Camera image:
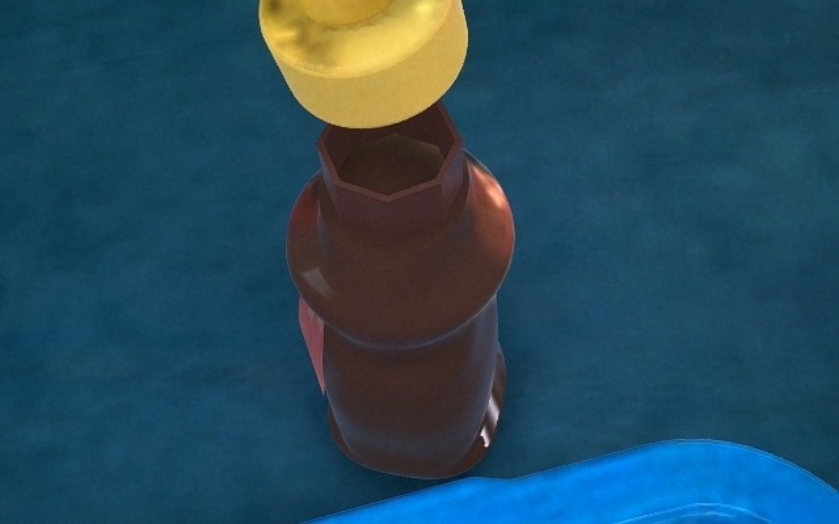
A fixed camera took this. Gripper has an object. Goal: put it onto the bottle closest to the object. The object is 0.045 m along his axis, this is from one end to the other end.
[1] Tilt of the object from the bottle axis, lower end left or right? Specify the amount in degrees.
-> 9° right
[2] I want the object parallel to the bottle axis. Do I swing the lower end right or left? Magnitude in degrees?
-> 9° left
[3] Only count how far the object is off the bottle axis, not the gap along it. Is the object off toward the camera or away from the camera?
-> away from the camera
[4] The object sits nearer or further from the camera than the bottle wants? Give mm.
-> Further, 5.7 mm.
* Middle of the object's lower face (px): [377, 54]
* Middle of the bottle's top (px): [389, 140]
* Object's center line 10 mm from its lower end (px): [364, 20]
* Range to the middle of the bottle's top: 20.1 cm
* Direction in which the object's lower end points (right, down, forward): [0.20, 0.44, 0.87]
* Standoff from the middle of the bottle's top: 19.4 mm
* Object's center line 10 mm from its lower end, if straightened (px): [373, 16]
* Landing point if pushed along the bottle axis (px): [385, 118]
